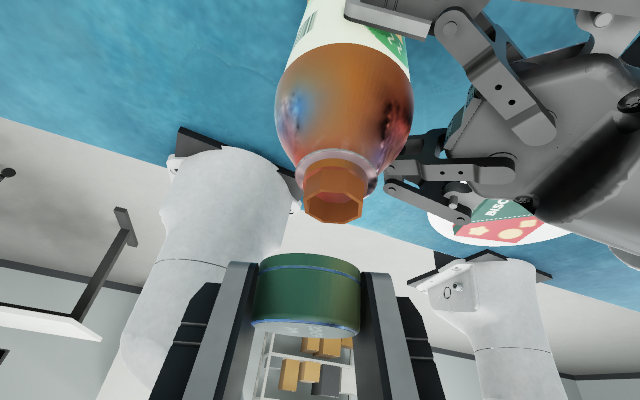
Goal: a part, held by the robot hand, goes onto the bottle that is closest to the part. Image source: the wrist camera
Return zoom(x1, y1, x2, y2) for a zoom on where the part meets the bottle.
zoom(200, 90, 460, 350)
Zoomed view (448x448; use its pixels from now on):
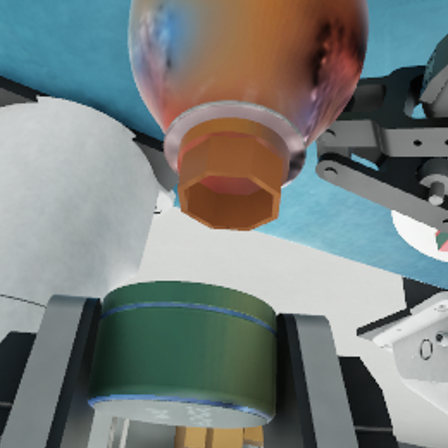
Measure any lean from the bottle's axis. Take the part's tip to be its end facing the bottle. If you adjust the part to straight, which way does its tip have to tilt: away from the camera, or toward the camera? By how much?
Away from the camera, 4.3 degrees
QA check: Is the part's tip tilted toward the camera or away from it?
The tip is tilted 4.3° toward the camera.
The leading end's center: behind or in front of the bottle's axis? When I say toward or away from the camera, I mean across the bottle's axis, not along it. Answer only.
In front
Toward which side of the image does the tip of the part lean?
Left
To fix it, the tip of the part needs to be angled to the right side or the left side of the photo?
It needs to be angled to the right side.
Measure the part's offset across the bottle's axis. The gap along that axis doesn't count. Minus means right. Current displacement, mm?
4.9 mm
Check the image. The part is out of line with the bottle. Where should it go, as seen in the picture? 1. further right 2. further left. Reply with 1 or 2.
1
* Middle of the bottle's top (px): [228, 203]
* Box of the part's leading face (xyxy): [102, 280, 277, 337]
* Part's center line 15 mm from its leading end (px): [180, 411]
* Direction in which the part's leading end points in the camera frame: [0.08, -0.85, 0.52]
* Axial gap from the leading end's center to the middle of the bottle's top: 29.3 mm
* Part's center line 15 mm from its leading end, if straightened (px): [177, 409]
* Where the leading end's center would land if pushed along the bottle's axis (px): [207, 172]
